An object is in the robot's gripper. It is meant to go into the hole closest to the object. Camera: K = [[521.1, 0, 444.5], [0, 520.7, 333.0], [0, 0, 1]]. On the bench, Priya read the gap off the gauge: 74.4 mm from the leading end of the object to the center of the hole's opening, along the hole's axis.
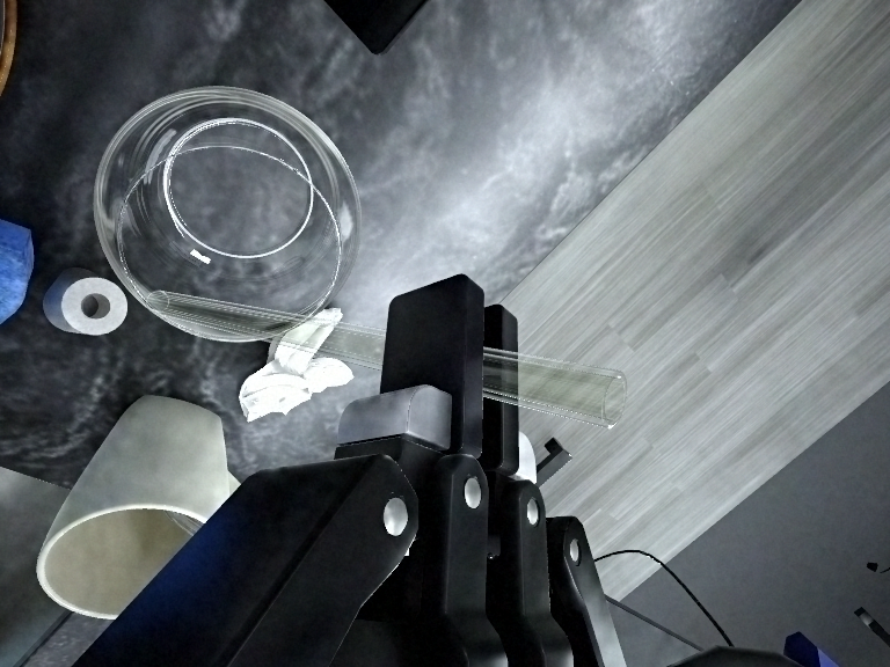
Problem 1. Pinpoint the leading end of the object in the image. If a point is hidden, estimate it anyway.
[157, 301]

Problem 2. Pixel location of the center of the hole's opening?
[95, 306]

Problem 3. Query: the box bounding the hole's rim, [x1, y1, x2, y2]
[80, 293, 110, 319]

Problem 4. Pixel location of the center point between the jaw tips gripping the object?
[454, 308]

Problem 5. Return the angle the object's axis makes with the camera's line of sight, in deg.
20 degrees

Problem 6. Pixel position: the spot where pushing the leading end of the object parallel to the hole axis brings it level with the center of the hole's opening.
[96, 300]

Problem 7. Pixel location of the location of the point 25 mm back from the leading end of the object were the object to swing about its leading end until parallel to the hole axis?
[184, 302]

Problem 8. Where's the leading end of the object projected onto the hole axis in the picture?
[156, 308]

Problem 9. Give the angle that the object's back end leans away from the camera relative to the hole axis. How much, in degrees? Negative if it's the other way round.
-3

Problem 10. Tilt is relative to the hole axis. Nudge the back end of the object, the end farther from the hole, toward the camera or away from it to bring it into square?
Away from it

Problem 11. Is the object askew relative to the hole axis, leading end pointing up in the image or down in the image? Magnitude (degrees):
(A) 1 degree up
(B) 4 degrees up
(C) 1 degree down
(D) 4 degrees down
B

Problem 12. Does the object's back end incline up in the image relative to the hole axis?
No

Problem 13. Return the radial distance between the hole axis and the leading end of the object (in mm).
3.1 mm
